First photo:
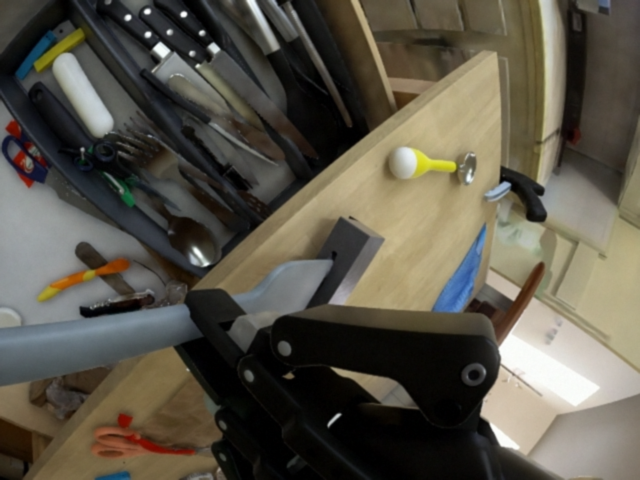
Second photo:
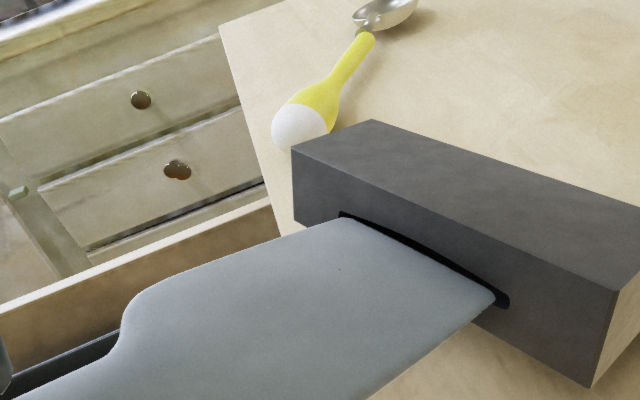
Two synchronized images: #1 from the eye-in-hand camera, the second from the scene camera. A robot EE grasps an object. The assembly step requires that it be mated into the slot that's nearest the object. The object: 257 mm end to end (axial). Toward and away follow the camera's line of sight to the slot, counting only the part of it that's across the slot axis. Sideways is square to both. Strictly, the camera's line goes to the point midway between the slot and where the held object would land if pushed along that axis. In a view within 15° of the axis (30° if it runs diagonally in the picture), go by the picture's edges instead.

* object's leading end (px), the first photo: (316, 288)
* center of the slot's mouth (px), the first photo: (316, 284)
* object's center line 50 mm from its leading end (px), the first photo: (278, 299)
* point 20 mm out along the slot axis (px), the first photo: (302, 287)
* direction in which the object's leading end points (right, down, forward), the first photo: [0.45, 0.02, 0.89]
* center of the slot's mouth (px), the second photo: (412, 253)
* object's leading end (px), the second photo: (414, 250)
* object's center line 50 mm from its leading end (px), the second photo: (268, 326)
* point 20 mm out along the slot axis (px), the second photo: (363, 283)
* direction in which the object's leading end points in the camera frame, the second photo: [0.75, -0.28, 0.61]
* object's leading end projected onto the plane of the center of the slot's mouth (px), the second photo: (418, 248)
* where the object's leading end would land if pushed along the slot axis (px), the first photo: (317, 288)
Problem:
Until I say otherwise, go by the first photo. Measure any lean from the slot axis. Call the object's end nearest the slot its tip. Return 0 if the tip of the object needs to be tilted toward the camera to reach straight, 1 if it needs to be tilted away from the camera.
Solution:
0
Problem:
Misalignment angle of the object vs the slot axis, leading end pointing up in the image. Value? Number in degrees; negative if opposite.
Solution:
2.1
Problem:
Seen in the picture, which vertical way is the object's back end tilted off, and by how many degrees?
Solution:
Down, 2.1°
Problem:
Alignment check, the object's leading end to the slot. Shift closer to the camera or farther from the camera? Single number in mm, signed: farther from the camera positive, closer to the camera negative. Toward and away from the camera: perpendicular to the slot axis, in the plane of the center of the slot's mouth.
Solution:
0.6
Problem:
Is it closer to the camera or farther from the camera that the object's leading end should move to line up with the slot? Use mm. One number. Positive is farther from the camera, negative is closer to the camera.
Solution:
0.6
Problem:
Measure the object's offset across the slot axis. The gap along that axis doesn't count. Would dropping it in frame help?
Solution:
No
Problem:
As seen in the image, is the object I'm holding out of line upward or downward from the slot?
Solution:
downward
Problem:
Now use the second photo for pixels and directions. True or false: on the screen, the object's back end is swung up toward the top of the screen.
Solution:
True
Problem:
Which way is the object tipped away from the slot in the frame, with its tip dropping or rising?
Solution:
dropping
